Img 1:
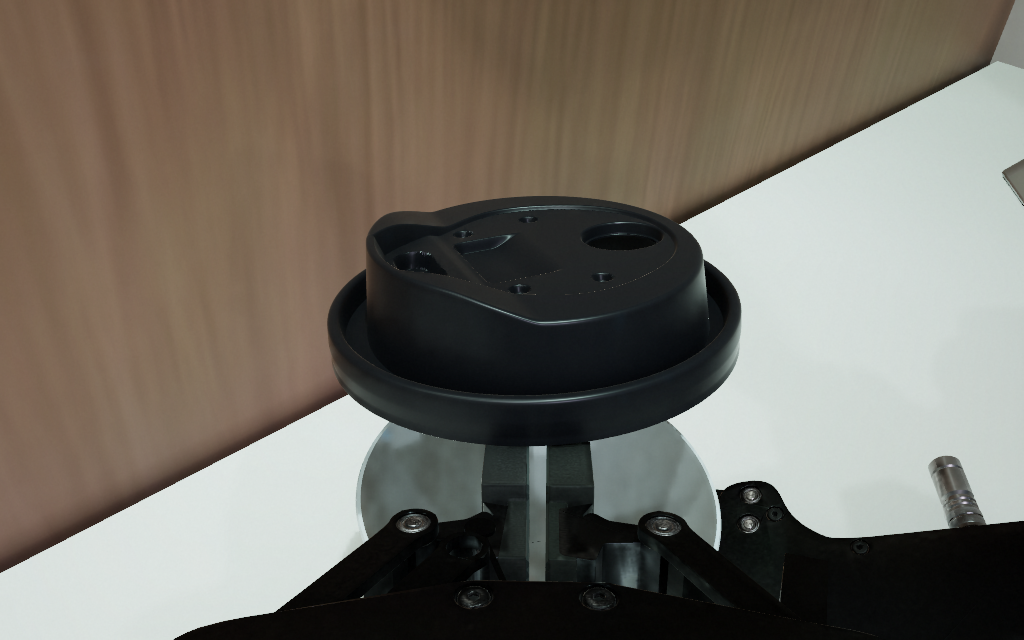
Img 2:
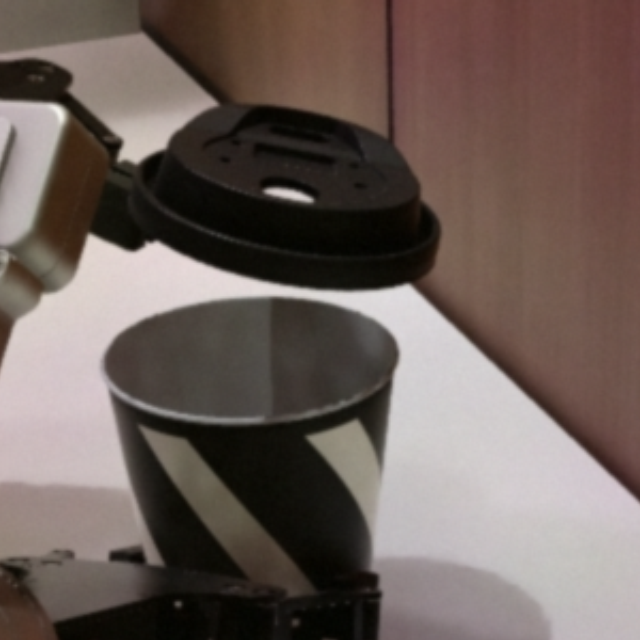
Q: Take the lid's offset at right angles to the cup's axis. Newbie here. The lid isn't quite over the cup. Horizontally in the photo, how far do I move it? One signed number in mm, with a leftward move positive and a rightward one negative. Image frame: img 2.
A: +11.2 mm
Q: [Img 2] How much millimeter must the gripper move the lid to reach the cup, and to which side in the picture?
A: 11.2 mm to the left
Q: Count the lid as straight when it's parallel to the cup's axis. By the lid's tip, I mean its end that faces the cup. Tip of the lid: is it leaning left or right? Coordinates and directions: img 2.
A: Left.
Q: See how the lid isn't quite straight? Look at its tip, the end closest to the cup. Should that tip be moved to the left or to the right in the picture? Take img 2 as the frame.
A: Right
